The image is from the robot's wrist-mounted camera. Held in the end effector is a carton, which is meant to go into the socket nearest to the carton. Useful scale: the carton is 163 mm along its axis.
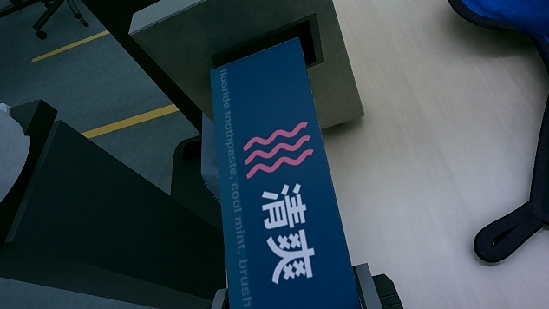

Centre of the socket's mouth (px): [268, 59]

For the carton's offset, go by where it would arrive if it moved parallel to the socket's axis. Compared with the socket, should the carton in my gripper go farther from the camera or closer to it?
It should go closer to the camera.

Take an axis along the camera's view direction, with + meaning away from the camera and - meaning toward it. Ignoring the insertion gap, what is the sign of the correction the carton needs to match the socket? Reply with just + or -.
-

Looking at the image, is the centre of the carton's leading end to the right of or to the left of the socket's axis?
Left

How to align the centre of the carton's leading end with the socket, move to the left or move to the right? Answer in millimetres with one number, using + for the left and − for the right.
-6.0
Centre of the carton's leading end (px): [259, 69]
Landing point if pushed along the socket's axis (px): [258, 63]
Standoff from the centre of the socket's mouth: 5.5 mm
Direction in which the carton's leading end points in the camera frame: [-0.13, -0.90, 0.41]

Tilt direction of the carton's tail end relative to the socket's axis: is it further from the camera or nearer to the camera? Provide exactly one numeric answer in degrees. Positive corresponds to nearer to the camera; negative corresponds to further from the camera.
-9

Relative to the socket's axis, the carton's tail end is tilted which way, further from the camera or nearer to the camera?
Further
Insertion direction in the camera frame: [-0.09, -0.83, 0.55]
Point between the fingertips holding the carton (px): [297, 296]
